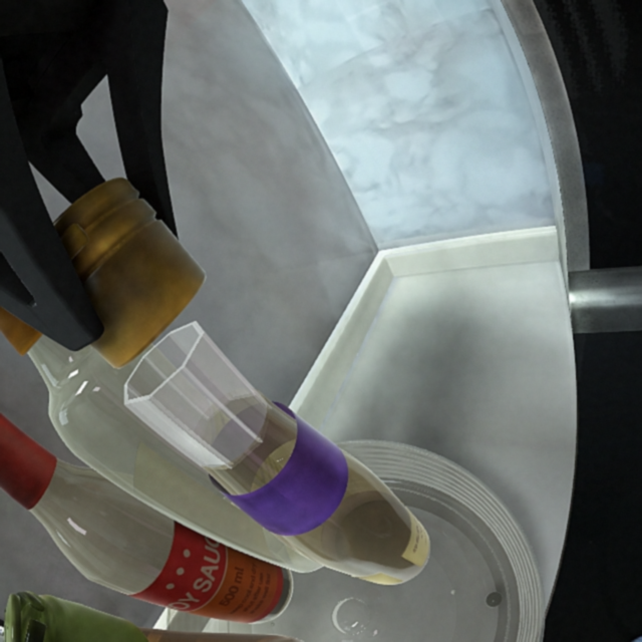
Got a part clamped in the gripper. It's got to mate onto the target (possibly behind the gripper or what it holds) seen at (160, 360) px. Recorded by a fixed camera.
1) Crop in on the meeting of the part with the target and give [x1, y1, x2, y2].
[0, 130, 350, 480]
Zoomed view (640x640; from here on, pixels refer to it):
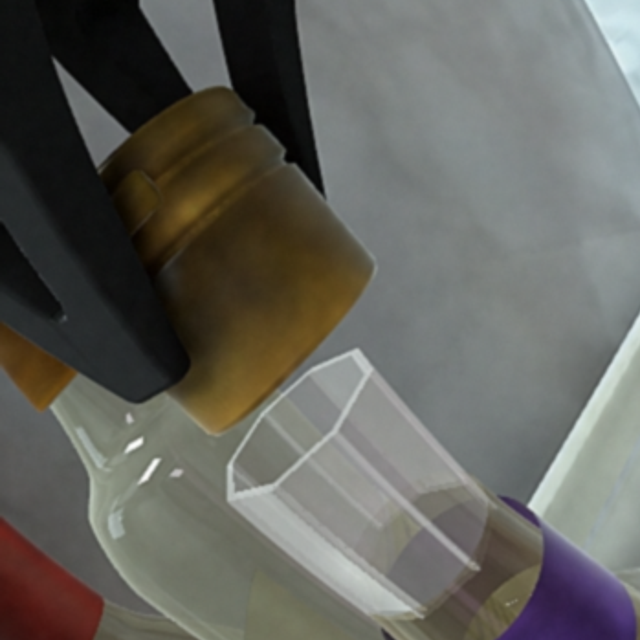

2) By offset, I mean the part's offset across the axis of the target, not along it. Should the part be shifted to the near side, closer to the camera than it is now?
Yes

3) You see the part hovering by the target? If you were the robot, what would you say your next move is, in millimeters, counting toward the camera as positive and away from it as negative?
+4 mm

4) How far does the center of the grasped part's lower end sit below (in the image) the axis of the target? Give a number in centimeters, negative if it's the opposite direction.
-0.7

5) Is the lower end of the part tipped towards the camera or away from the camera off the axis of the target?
towards

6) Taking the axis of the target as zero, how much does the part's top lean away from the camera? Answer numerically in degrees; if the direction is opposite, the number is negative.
5

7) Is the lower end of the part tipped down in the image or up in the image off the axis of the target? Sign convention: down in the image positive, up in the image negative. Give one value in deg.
-4

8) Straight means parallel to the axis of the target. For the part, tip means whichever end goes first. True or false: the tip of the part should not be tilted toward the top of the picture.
True

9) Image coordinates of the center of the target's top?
[293, 420]

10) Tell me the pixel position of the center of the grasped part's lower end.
[291, 346]

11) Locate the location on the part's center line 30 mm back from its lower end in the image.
[151, 186]

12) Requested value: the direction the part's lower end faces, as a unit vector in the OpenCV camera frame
[0.55, 0.70, 0.46]

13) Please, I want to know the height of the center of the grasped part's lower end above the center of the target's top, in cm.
0.7 cm

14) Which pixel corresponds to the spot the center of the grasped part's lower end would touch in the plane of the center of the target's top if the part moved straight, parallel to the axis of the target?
[320, 380]
